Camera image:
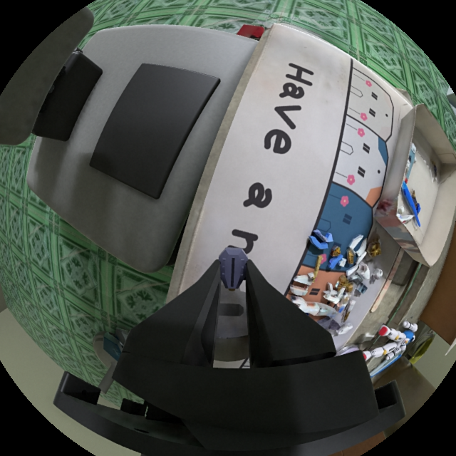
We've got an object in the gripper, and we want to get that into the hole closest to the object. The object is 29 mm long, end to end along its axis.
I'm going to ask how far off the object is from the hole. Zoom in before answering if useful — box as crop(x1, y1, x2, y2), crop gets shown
crop(170, 240, 280, 350)
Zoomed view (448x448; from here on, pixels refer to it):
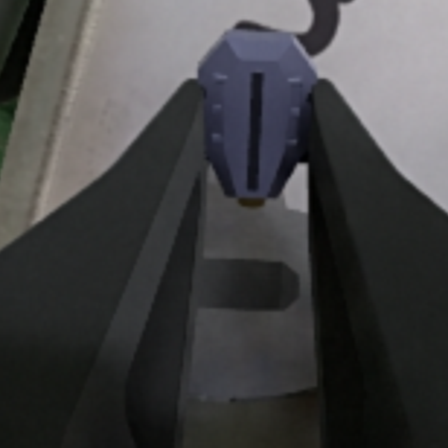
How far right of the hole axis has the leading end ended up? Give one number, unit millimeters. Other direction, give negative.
+1.9
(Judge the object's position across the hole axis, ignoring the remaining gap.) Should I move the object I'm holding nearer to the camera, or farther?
I should move it farther.
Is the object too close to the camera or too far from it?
Too close
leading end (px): (251, 200)
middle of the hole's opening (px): (236, 283)
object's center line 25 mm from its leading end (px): (258, 58)
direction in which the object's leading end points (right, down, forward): [-0.03, 0.97, 0.22]
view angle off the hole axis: 54°
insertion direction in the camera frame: [-0.03, 0.98, 0.19]
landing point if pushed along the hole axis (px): (246, 292)
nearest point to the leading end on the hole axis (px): (240, 192)
